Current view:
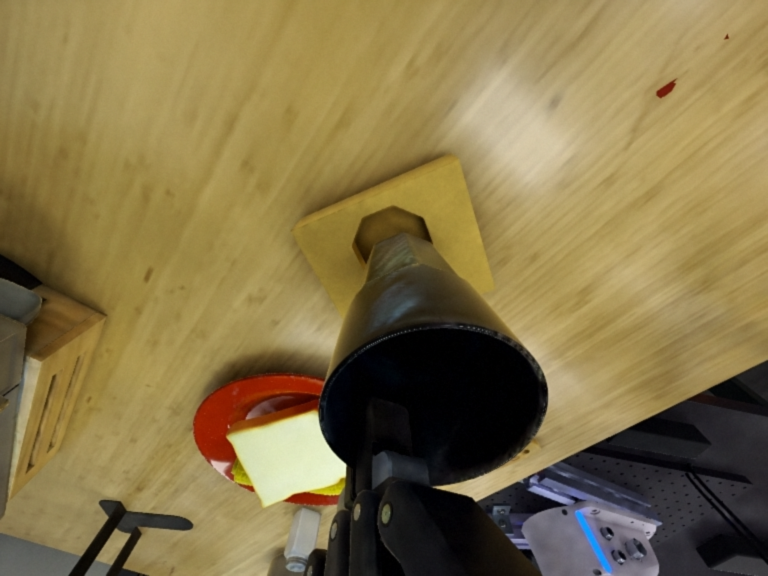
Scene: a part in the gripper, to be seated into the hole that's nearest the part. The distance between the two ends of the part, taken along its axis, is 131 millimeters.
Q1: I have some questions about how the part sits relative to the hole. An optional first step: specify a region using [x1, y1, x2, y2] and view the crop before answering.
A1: [260, 130, 620, 490]
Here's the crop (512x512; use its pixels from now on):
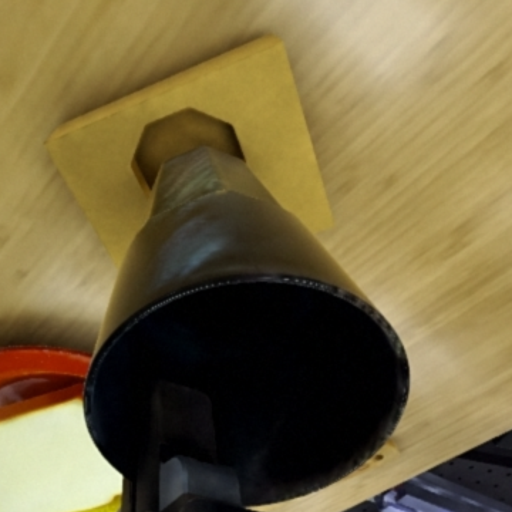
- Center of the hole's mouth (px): x=188, y=165
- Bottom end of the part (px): x=202, y=196
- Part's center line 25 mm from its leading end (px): x=206, y=217
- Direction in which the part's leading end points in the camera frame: [-0.02, -0.45, 0.89]
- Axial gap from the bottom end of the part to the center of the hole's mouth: 6.9 mm
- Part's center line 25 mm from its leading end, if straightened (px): x=203, y=220
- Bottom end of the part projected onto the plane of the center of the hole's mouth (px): x=202, y=190

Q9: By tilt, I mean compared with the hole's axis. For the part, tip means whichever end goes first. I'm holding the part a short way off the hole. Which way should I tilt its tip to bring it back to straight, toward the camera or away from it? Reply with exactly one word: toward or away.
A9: toward

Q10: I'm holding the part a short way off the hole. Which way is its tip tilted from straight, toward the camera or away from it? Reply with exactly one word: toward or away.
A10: away

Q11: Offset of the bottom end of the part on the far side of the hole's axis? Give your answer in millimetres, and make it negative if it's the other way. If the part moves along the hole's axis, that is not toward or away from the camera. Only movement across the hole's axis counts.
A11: 14.2

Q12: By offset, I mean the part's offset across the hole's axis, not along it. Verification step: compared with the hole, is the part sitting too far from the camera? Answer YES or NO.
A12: YES

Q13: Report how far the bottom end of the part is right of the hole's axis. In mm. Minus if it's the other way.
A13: 6.9

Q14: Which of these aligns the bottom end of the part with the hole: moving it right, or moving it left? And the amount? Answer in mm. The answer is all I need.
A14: 6.9 mm left

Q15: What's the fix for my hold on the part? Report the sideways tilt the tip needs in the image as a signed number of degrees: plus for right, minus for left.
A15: 4°

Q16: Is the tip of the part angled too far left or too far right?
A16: Too far left
